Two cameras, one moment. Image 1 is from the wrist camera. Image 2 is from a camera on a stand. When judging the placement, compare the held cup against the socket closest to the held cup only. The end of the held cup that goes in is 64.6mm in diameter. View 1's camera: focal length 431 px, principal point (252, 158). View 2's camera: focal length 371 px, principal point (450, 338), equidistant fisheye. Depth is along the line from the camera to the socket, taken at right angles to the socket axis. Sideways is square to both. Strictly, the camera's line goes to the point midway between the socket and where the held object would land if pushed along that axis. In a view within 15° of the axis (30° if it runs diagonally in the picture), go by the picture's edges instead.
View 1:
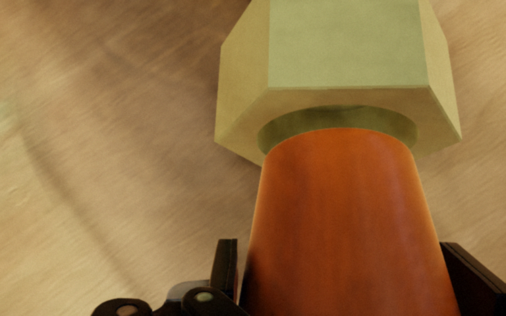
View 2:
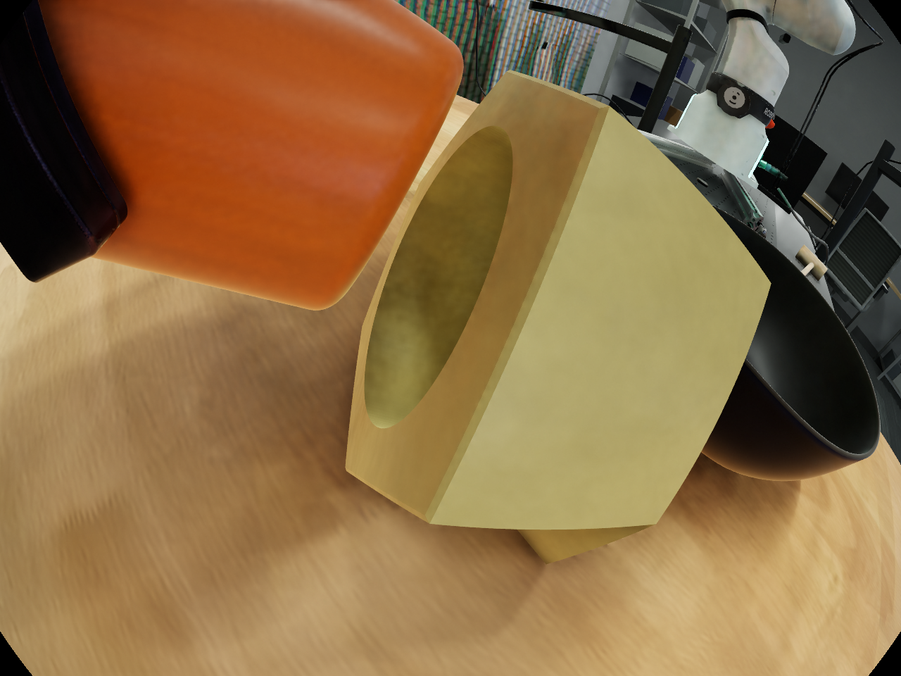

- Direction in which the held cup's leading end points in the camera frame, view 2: [0.84, 0.34, 0.43]
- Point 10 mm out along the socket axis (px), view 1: (335, 163)
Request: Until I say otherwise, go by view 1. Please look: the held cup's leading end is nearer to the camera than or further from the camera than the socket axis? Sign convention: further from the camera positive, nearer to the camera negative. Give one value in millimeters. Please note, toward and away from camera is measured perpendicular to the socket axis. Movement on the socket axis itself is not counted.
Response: -15.7
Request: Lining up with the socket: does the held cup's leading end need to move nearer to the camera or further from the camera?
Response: Further
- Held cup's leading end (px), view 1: (335, 158)
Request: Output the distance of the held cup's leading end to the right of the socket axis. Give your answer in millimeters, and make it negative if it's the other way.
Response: -0.1
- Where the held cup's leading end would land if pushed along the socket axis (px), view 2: (453, 207)
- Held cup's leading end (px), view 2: (390, 180)
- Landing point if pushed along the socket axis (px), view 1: (334, 126)
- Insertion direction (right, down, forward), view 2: [0.87, 0.30, 0.38]
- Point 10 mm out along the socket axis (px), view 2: (376, 252)
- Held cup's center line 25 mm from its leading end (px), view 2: (274, 128)
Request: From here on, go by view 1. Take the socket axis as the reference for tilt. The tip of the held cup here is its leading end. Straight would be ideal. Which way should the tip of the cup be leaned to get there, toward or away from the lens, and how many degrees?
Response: Toward the lens, 4°
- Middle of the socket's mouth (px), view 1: (334, 142)
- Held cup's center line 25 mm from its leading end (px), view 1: (338, 220)
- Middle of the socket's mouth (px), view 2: (419, 269)
